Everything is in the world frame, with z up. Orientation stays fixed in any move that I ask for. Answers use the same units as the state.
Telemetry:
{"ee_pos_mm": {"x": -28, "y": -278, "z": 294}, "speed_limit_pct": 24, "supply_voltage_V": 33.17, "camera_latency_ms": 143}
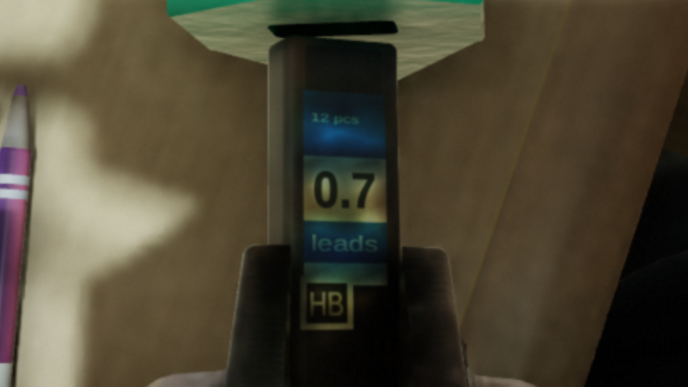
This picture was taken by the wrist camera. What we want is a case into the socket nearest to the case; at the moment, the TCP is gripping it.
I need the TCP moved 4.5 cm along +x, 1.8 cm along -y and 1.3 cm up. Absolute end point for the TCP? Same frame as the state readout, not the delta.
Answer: {"x": 17, "y": -296, "z": 307}
